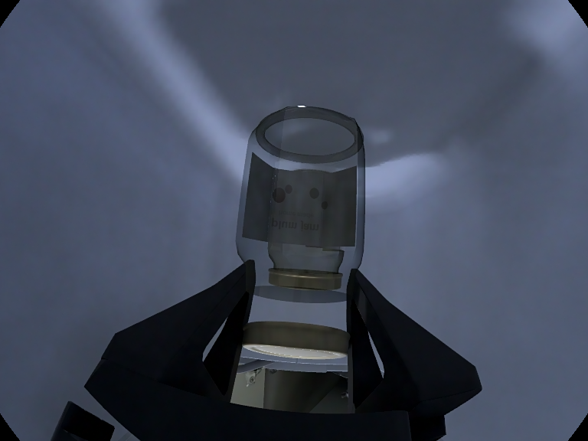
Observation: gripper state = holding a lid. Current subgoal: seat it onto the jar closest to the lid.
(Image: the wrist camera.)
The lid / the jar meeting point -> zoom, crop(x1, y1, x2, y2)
crop(230, 240, 410, 420)
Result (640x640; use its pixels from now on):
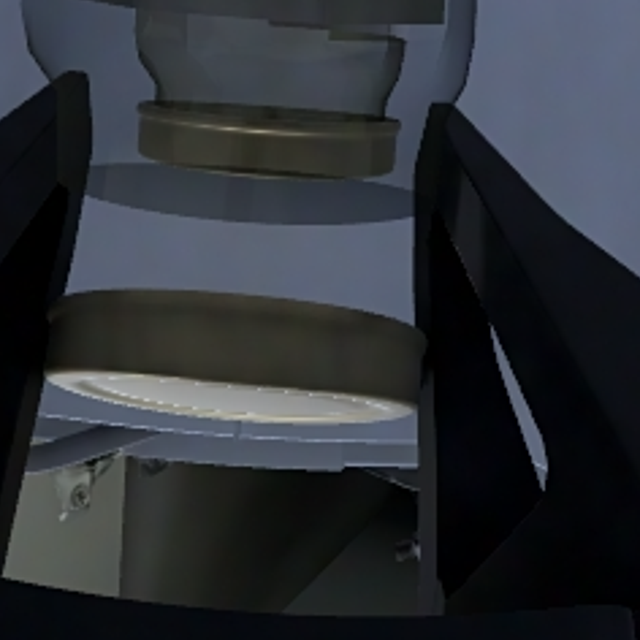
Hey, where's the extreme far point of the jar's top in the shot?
(247, 167)
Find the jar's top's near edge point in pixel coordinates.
(242, 223)
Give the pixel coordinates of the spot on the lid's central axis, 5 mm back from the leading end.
(233, 371)
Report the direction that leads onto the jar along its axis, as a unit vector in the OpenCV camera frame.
[0.07, -0.99, 0.15]
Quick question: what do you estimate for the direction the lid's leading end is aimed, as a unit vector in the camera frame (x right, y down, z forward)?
[0.09, -0.79, 0.60]
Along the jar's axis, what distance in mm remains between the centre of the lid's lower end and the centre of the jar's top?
21.2 mm
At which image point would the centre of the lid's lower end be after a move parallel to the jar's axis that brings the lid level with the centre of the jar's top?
(249, 173)
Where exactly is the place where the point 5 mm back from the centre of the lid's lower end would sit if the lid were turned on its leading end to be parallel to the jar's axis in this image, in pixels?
(233, 369)
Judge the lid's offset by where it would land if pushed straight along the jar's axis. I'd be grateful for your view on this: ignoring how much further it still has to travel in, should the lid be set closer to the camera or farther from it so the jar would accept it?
closer
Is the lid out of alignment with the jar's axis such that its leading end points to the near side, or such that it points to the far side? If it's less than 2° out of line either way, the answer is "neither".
Far side
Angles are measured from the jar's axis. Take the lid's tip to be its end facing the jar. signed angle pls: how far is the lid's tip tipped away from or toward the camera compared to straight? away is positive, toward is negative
+28°
